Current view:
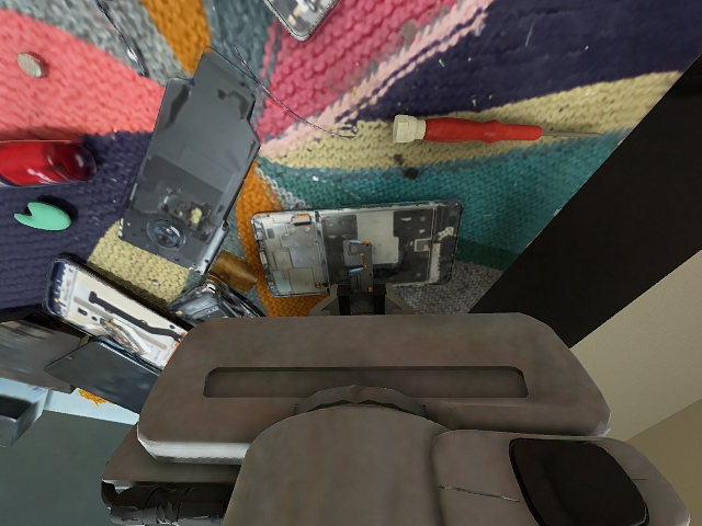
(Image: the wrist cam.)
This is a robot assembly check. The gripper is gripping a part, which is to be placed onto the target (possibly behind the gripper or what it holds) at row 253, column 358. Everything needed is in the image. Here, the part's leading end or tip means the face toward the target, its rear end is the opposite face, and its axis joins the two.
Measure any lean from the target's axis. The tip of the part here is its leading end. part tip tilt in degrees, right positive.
3
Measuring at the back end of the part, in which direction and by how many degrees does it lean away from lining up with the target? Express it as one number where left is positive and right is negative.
+3°
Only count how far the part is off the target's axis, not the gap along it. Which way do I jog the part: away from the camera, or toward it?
toward
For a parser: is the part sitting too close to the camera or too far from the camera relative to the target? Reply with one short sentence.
It is too far from the camera.
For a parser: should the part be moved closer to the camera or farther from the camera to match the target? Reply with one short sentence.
It should be moved closer to the camera.
